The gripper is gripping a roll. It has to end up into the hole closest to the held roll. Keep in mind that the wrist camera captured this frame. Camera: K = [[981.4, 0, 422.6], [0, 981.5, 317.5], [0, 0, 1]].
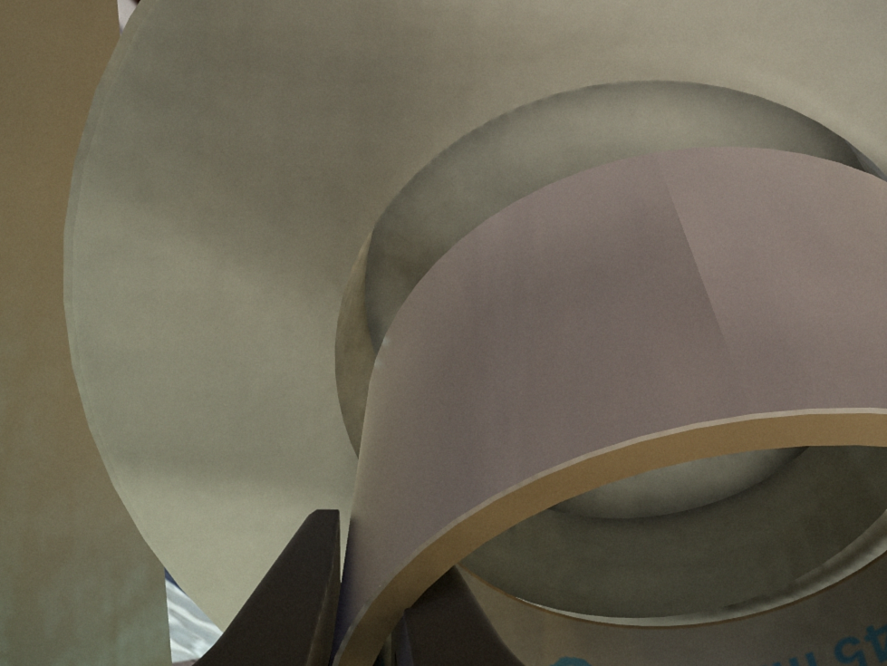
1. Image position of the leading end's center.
(678, 437)

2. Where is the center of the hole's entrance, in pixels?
(630, 383)

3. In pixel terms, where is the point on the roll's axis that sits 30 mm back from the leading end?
(727, 621)

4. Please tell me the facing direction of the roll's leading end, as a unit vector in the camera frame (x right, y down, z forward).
[0.04, -0.56, 0.83]

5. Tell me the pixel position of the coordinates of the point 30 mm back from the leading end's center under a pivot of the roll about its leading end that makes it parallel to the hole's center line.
(712, 589)

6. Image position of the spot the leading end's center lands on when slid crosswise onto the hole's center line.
(636, 419)

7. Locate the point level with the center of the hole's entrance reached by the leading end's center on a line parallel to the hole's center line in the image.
(669, 400)

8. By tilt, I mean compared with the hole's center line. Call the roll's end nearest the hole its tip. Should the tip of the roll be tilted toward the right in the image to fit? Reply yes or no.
yes

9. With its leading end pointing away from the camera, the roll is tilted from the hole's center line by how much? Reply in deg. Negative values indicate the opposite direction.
-10

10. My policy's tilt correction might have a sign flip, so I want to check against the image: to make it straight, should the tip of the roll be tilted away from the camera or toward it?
The tip should be tilted away from the camera.

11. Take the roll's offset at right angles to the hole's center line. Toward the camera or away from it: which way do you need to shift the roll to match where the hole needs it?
Toward

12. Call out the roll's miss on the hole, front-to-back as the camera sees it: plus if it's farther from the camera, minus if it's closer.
+3.7 mm

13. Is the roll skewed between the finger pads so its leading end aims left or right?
Right

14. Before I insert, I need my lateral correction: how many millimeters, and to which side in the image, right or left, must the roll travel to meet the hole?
4.8 mm, left

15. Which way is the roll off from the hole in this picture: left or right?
right

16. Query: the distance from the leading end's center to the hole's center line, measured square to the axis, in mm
6.1 mm
